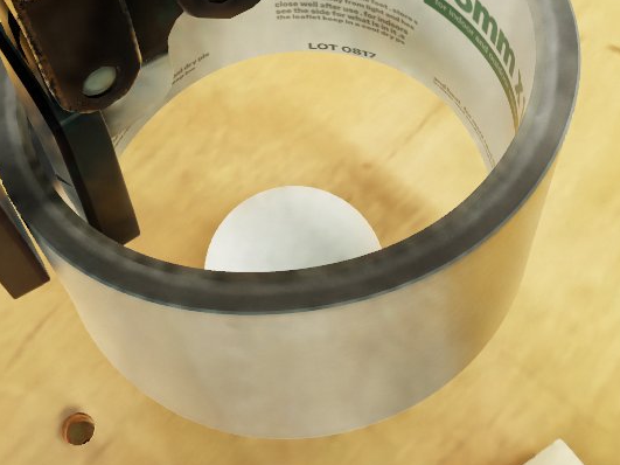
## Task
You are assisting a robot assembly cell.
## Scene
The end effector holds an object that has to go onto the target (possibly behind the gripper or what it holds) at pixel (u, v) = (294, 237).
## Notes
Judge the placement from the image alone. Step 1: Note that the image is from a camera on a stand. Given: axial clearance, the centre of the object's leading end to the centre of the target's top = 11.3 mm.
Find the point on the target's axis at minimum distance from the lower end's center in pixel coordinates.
(294, 211)

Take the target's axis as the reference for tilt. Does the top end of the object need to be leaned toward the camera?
Yes

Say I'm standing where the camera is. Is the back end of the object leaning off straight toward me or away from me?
Away

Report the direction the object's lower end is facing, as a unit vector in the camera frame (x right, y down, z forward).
[0.14, 0.53, 0.84]

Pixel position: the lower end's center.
(294, 209)

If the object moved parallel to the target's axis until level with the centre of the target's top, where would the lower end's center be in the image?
(294, 235)

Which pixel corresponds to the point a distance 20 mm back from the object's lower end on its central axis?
(289, 151)

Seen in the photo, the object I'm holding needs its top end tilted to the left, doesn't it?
No

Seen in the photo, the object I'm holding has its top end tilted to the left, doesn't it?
Yes

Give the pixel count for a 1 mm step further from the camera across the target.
4.4

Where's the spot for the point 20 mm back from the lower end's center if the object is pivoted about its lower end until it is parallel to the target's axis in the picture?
(294, 156)

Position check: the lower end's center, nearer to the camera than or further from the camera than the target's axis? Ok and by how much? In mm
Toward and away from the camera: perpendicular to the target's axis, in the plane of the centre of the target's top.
0 mm

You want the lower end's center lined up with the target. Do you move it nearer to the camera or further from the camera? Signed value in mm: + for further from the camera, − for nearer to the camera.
0

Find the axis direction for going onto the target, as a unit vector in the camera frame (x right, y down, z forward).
[0.10, 0.48, 0.87]
